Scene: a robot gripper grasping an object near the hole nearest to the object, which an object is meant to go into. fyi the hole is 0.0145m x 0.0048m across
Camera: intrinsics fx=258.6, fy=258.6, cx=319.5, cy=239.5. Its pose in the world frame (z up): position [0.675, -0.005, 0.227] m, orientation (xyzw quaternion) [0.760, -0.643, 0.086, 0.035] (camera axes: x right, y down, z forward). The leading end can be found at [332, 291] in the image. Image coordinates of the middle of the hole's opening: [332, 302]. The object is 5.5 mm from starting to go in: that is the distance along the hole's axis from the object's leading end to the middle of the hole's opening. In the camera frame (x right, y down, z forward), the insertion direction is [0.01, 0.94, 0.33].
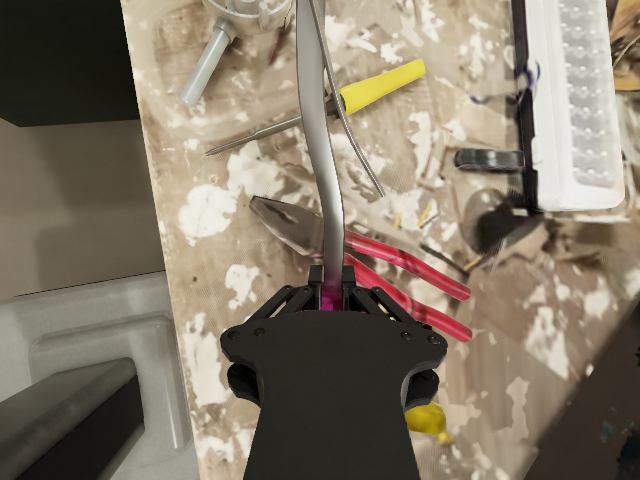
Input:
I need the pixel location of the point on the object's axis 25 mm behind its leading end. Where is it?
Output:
[330, 257]
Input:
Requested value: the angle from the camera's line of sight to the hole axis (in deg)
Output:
57
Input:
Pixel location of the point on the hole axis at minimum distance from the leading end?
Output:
[332, 294]
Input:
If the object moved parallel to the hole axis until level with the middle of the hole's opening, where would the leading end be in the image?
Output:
[332, 298]
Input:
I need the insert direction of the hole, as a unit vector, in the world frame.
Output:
[-0.90, -0.22, -0.37]
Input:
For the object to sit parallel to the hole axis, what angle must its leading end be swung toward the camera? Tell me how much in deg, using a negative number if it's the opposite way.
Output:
+7
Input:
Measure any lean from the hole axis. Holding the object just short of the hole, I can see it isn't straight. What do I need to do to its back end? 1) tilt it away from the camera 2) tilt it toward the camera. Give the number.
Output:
1
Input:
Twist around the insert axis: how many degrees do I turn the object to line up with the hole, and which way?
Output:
14°, counterclockwise
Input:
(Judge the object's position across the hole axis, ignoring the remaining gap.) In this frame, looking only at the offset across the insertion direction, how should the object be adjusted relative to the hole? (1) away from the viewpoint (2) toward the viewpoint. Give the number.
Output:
2
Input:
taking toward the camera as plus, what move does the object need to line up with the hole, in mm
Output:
+4 mm
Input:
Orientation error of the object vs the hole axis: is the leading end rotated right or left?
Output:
Right
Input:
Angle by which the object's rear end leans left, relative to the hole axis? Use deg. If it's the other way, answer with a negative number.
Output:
+3
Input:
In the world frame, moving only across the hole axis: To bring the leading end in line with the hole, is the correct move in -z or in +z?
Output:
+z
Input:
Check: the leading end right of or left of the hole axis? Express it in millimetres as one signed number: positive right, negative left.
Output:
0
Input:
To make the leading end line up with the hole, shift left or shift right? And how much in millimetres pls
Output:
0 mm
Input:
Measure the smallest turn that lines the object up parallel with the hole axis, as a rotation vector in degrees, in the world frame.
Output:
[0, 7, -5]
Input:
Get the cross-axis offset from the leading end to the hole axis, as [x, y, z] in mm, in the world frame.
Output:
[-1.6, 0.5, 3.5]
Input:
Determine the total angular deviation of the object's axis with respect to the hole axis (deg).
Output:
8
